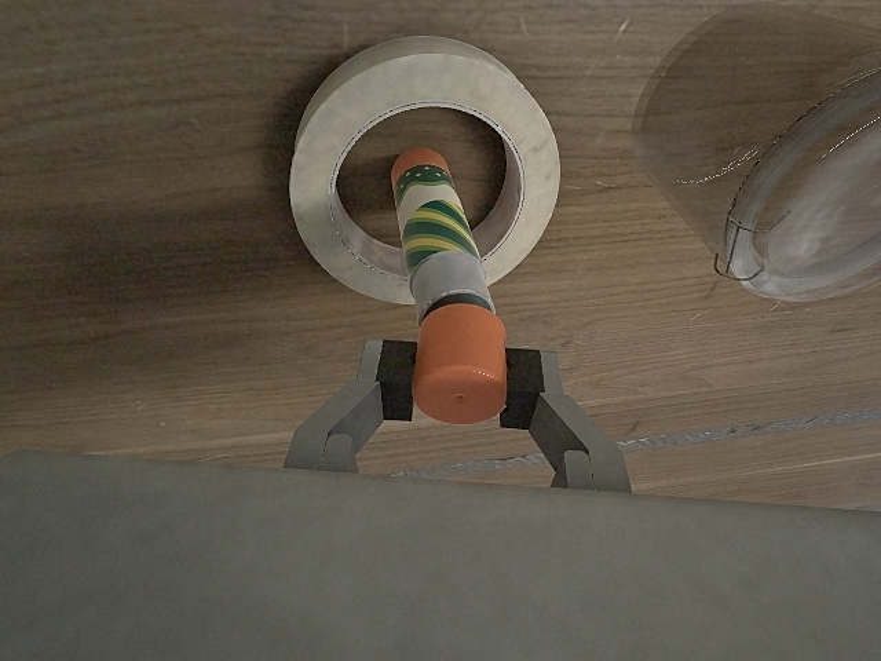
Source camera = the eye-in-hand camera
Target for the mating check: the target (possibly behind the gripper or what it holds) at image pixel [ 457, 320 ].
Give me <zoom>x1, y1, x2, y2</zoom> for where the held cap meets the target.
<zoom>380, 240, 570, 430</zoom>
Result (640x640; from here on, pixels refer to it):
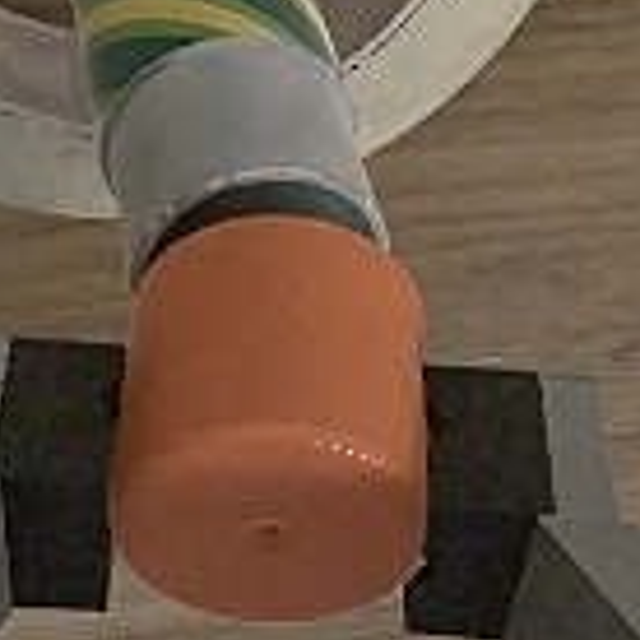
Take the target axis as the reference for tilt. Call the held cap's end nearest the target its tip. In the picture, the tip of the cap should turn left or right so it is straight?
left
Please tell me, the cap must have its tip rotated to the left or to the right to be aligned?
To the left.
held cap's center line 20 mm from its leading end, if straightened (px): (322, 493)
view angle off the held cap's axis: 46°
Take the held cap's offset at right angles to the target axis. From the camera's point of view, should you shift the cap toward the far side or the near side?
The near side
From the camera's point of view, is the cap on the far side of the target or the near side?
The far side
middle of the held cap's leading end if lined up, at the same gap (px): (271, 311)
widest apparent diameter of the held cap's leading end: 291 px
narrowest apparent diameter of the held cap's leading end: 202 px
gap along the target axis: 5 mm
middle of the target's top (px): (261, 271)
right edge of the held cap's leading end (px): (422, 306)
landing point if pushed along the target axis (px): (266, 282)
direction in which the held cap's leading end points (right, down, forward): [0.06, -0.71, 0.70]
